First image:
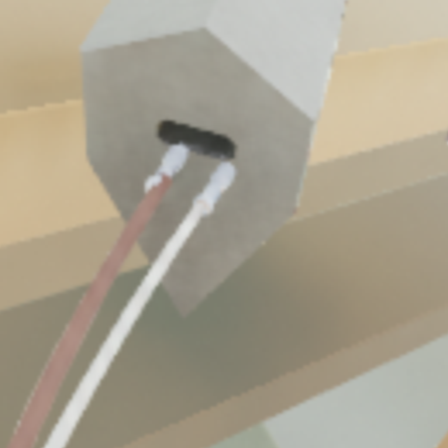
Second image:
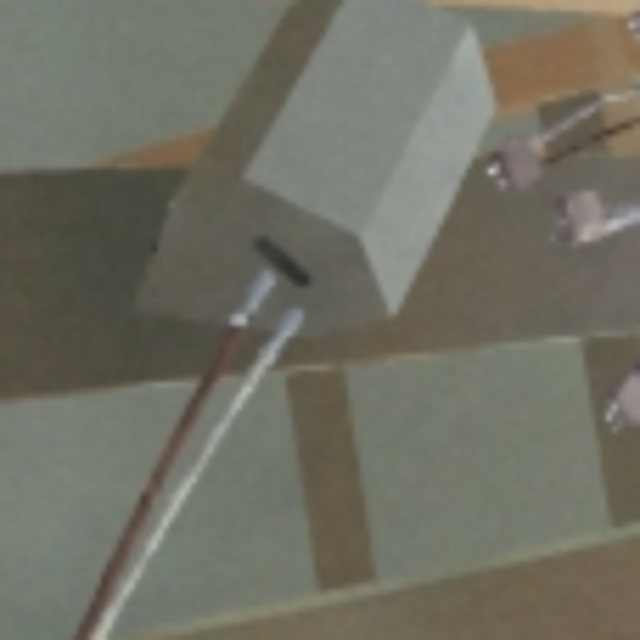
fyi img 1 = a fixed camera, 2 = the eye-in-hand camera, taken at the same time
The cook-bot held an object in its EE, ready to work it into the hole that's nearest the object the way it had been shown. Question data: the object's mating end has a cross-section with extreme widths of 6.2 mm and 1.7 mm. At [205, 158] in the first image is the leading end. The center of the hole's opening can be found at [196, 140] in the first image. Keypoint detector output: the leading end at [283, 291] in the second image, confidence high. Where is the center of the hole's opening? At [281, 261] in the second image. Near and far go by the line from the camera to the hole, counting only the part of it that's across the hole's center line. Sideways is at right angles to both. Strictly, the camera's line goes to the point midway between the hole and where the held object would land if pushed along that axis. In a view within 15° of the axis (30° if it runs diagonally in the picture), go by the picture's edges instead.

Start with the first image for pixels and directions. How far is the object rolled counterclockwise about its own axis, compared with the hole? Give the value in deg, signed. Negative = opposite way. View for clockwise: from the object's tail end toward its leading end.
-1

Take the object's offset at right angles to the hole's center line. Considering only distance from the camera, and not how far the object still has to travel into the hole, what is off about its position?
It is too close to the camera

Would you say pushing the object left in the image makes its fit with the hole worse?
No

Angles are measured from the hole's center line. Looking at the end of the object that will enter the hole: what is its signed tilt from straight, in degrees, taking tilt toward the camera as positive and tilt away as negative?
-6°

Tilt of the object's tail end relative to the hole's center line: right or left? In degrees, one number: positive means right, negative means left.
-5

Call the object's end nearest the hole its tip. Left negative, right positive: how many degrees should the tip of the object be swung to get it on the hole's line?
-5°
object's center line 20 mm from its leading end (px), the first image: [129, 286]
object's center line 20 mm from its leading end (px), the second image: [197, 442]
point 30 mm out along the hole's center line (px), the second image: [144, 509]
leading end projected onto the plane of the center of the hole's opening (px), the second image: [294, 269]
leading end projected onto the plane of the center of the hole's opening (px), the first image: [212, 140]
